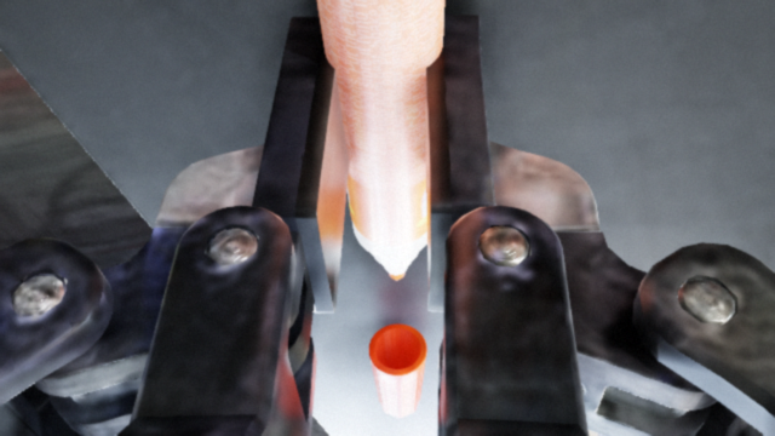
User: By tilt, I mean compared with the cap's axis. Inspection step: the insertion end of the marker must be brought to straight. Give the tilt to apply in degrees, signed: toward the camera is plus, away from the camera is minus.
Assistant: 10°
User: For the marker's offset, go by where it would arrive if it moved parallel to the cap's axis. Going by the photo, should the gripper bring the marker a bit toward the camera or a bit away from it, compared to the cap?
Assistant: A bit toward the camera, 4.6 mm.
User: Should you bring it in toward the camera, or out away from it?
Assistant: In toward the camera
